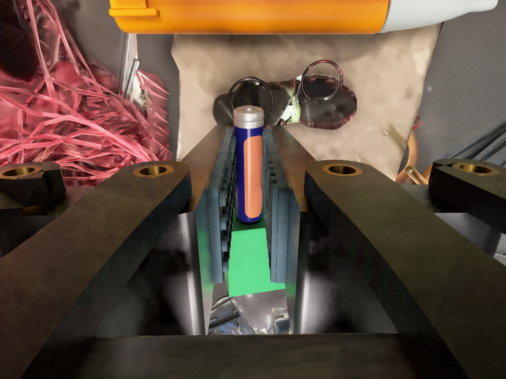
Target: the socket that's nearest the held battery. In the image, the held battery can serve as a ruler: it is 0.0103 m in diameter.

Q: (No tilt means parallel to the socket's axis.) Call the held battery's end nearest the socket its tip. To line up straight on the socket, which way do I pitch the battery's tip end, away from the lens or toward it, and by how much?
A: Toward the lens, 8°

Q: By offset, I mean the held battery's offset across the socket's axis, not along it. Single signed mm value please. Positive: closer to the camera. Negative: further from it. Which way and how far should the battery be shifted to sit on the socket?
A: -2.3

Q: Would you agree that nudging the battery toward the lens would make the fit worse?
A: Yes
